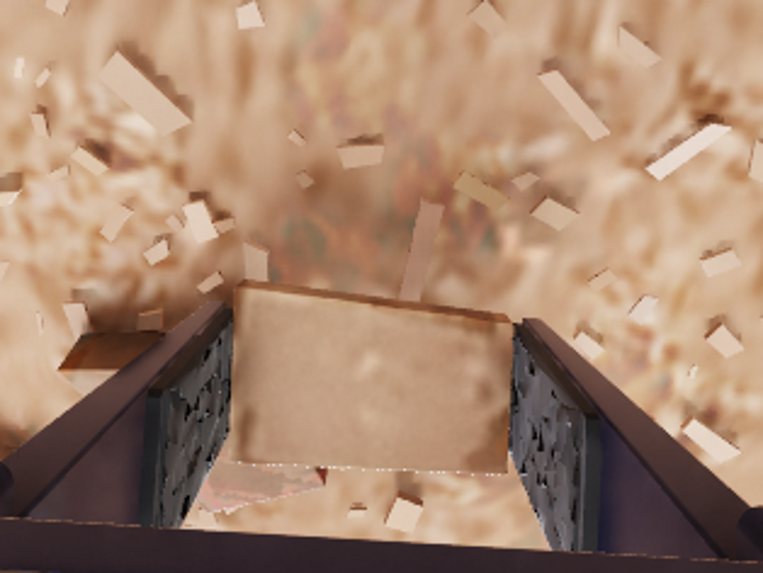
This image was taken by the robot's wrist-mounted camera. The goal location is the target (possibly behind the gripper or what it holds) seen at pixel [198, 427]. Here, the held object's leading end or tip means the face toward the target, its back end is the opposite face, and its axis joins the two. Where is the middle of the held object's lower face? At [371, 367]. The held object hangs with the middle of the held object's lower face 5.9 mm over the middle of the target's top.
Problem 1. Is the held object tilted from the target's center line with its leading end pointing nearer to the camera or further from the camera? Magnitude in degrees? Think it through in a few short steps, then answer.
If it were straight, the held object would be seen about 37° from end-on
It's seen about 16° from end-on
Its back end leans 37 - 16 = 21° nearer to the camera, so its leading end points further from the camera
Answer: 21° further
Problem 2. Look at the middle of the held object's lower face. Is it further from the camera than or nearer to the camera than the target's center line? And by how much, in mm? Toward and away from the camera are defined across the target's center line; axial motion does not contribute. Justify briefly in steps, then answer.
Leading end at [371, 367], target at [198, 427]
Gap along the axis ≈ 5.9 mm
Pushed straight on, it lands at [372, 349]
Its miss has a component of 112.8 px nearer to the camera
Scale that way ≈ 3.83 px/mm
Offset = 112.8 / 3.83 = 29.5 mm
Answer: 29.5 mm nearer
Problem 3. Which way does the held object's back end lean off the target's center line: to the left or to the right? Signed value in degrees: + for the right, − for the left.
-3
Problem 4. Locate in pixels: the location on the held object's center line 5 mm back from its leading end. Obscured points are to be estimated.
[371, 374]
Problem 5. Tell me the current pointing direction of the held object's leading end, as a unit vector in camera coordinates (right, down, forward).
[0.02, 0.07, 1.00]
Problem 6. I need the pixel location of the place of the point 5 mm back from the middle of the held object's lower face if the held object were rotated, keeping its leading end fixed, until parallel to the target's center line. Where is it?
[370, 383]
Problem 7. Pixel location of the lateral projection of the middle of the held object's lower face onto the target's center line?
[191, 447]
